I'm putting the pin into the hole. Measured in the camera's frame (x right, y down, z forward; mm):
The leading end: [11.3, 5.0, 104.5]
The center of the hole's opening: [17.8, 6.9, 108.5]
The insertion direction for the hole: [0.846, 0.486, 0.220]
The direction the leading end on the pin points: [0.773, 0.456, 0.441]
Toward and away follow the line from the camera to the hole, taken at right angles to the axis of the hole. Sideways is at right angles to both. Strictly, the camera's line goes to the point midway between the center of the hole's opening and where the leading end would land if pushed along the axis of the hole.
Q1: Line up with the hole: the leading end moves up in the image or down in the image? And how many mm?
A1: 1.6 mm up

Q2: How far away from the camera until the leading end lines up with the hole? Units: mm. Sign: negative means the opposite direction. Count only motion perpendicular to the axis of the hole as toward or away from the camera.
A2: 2.4

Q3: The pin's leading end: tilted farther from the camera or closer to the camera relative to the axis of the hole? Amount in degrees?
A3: 13° farther
